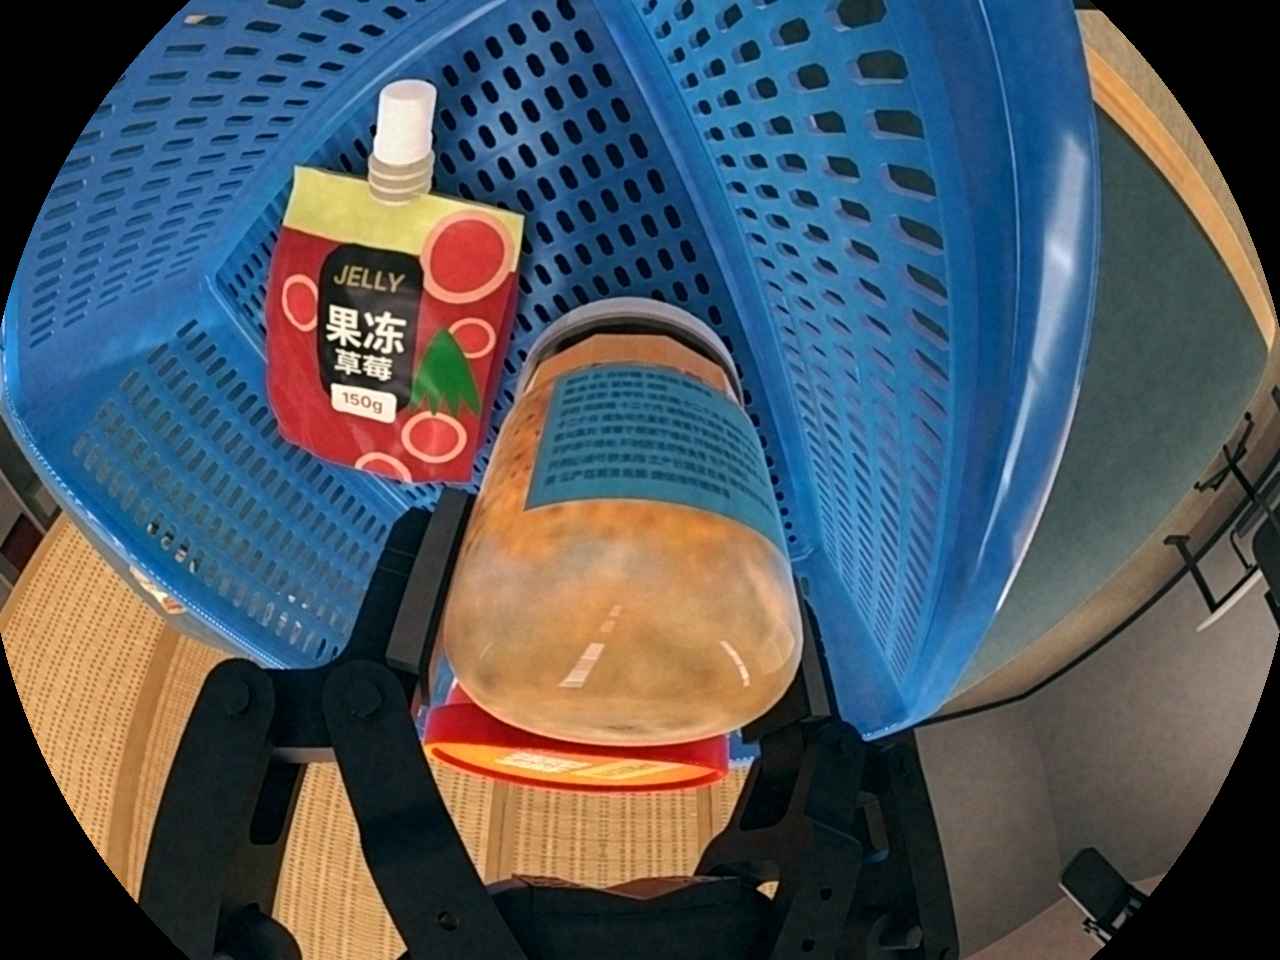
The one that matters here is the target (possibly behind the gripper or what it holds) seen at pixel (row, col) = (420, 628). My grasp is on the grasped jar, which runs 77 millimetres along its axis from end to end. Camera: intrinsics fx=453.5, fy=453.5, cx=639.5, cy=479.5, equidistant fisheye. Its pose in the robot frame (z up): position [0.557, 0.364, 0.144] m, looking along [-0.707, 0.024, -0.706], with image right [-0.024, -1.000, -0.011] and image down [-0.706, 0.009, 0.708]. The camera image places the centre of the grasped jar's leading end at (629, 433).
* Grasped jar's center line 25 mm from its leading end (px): (627, 502)
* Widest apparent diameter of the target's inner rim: 214 px
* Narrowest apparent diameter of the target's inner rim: 171 px
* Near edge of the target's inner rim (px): (632, 322)
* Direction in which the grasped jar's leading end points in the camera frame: [0.01, -0.72, 0.69]
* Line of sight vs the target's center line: 38°
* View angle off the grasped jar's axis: 41°
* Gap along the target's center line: 0.0109 m
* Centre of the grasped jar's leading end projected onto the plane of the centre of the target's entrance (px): (630, 410)

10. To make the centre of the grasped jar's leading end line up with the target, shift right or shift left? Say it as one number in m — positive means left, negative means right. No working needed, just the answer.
0.0006

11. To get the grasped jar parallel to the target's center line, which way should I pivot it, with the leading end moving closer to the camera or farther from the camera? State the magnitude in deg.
1° farther

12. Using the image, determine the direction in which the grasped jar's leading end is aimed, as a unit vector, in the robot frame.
[0.02, 0.00, -1.00]

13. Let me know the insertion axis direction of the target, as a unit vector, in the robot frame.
[0.00, 0.00, -1.00]

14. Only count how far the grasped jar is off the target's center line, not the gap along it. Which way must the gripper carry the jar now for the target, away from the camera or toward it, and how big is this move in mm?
Away from the camera, 4.0 mm.

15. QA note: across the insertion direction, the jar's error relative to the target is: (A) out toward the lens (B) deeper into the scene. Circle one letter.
A

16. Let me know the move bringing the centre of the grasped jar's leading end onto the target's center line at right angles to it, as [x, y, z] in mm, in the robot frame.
[-4.0, 0.9, 0.0]

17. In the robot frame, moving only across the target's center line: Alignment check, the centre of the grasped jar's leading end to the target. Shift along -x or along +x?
-x

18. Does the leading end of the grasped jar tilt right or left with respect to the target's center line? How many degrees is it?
0°
